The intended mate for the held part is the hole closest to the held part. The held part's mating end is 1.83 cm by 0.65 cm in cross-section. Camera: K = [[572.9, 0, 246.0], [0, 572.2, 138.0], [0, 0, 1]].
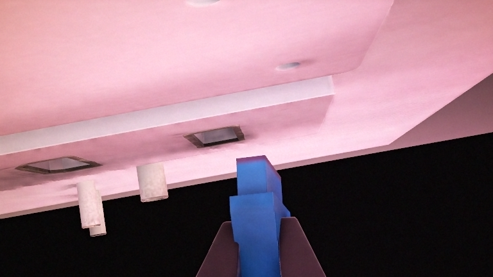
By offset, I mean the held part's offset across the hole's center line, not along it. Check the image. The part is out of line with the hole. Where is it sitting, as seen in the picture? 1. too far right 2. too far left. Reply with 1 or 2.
1
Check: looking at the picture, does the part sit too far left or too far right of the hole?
Too far right
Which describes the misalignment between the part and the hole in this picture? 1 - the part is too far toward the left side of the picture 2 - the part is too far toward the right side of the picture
2
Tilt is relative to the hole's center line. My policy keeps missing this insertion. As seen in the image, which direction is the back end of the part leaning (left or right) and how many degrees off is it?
Left, 7.3 degrees
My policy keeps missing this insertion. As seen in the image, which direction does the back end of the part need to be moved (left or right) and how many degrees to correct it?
Right, 7.3 degrees
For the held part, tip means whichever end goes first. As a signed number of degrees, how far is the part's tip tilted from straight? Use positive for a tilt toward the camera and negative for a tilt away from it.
-11.9°
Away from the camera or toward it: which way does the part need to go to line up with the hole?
toward
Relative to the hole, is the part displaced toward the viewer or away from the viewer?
Away from the viewer
